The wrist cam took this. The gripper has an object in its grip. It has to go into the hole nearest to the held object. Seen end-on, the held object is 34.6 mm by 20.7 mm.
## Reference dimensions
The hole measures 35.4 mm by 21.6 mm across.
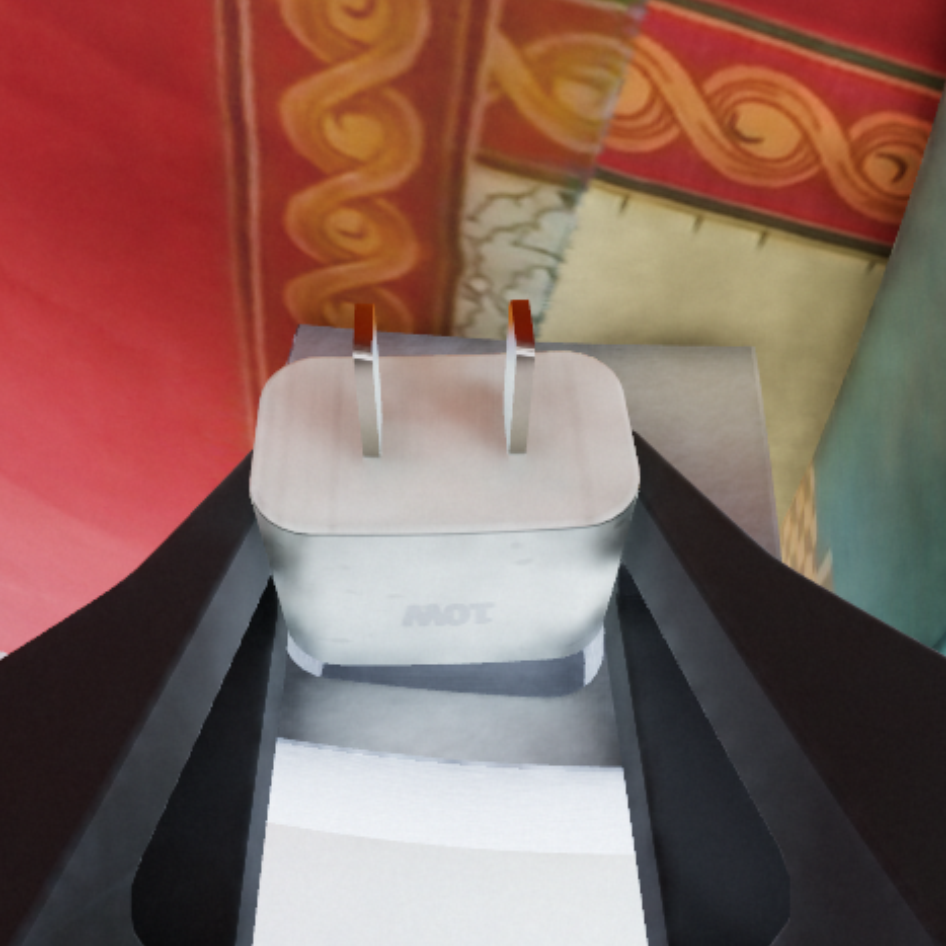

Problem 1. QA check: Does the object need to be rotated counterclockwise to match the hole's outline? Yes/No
No

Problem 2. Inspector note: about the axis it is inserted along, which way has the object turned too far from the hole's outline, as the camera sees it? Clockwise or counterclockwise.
counterclockwise

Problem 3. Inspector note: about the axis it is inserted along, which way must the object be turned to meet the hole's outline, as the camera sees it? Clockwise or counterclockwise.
clockwise

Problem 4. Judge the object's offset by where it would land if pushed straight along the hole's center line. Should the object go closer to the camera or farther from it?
Closer

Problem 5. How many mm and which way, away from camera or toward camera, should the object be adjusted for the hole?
1.6 mm toward the camera.
